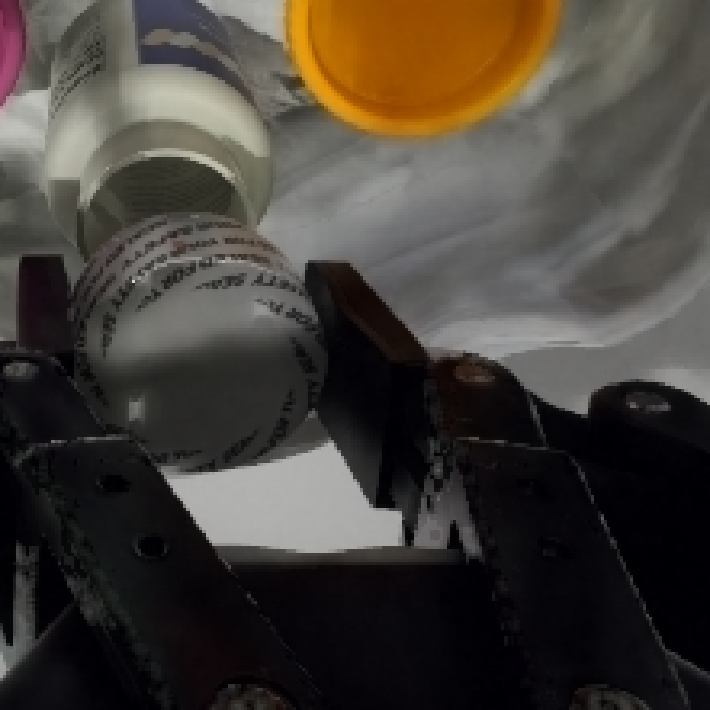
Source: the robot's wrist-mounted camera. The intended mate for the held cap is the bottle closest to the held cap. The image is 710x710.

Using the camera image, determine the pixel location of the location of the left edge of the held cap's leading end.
[71, 326]

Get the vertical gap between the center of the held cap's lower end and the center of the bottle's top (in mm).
17 mm

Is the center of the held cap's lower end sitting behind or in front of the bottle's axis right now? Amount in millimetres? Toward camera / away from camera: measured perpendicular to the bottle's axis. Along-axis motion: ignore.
behind, 5 mm

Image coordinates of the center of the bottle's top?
[166, 231]

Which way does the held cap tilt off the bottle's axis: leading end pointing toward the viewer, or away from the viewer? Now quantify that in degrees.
0°

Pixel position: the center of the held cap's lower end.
[181, 308]

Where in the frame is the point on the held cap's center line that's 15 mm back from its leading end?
[196, 363]

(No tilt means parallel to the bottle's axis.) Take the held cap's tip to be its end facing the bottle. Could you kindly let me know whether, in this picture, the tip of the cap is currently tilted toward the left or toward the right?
The tip is tilted toward the left.

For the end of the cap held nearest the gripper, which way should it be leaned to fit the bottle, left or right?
left
